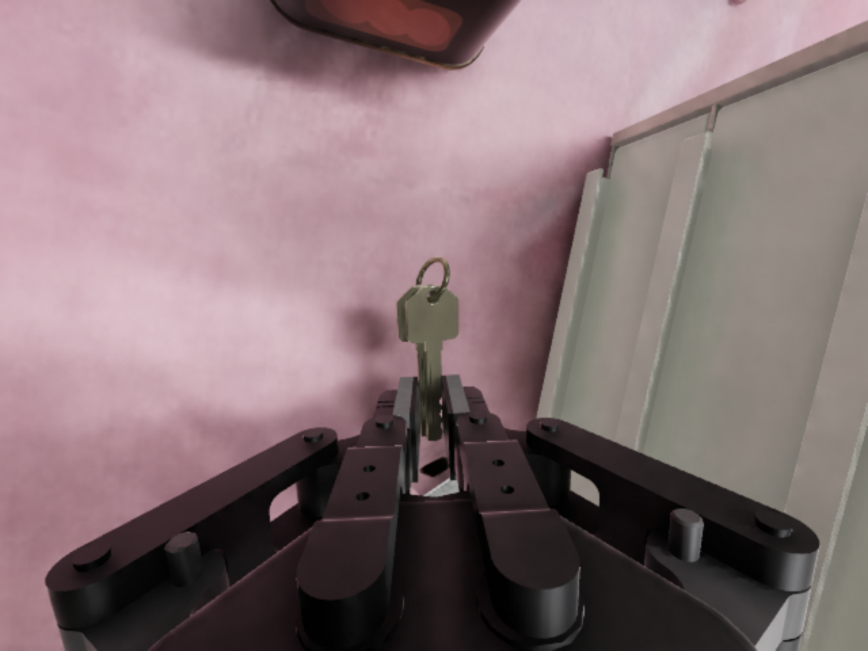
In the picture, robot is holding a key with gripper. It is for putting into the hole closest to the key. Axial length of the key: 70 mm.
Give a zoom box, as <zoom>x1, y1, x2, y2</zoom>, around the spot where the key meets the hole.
<zoom>370, 360, 520, 510</zoom>
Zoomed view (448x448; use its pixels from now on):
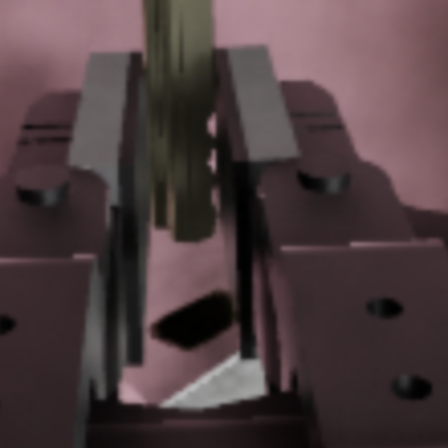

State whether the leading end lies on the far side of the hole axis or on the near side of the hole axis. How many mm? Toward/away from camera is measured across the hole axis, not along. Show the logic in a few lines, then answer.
Leading end at [182, 235], hole at [200, 319]
Gap along the axis ≈ 4.3 mm
Pushed straight in, it lands at [194, 262]
Its miss has a component of 53.3 px to the far side
Scale that way ≈ 4.04 px/mm
Offset = 53.3 / 4.04 = 13.2 mm
Answer: Far side, 13.2 mm

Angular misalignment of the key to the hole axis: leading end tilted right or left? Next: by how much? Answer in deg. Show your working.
Leading end at [182, 235]
30 mm back along its center line: [176, 17]
If it were straight, that would be at [94, 34]
The difference has a component of 81.4 px right
At about 8.04 px/mm, that's 81.4 / 8.04 = 10.1 mm
Its back end leans asin(10.1 / 30) = 20° that way, so its leading end points left
Answer: Left, 20 deg
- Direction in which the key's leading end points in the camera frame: [0.02, 0.97, 0.23]
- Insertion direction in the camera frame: [0.36, 0.90, 0.23]
